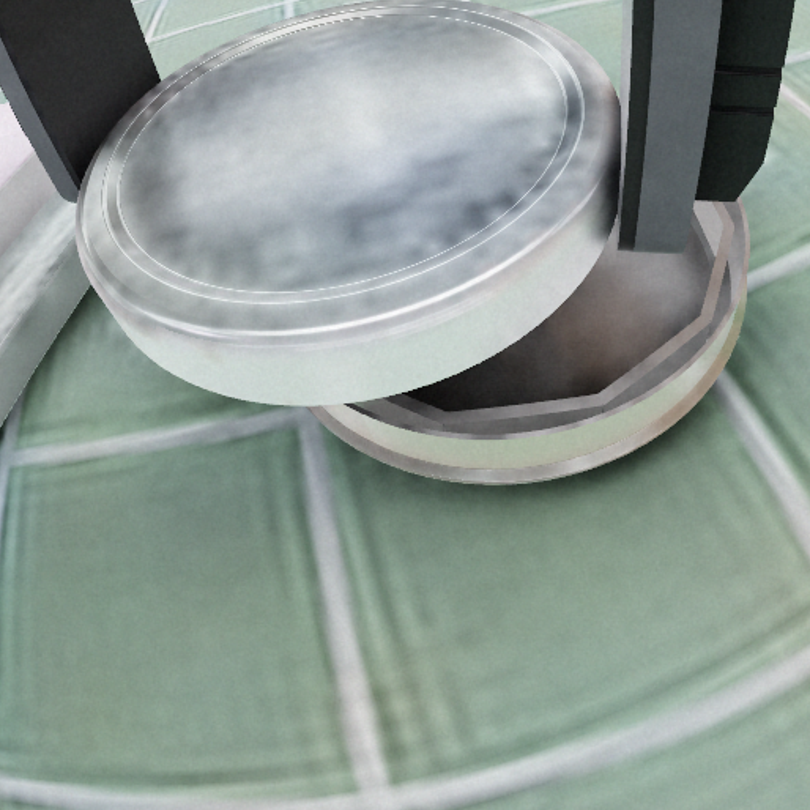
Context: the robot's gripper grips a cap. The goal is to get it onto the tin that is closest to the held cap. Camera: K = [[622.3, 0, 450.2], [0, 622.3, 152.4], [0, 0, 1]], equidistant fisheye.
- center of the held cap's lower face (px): (347, 171)
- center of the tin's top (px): (498, 212)
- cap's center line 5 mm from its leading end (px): (338, 139)
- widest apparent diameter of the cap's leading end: 527 px
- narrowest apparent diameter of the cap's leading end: 345 px
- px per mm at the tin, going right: 7.8
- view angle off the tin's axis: 48°
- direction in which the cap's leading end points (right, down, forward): [0.11, 0.79, 0.60]
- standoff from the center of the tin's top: 7.8 mm
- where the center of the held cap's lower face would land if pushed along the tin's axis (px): (361, 217)

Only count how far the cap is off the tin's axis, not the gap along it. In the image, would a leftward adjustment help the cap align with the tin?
No

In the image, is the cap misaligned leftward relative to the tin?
Yes

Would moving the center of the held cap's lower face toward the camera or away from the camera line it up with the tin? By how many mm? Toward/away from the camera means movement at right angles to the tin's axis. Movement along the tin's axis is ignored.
4.5 mm toward

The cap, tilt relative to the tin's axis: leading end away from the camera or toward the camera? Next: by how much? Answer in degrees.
1° away

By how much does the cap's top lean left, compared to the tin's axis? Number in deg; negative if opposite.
-1

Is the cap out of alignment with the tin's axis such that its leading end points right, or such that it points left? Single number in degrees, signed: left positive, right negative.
+1
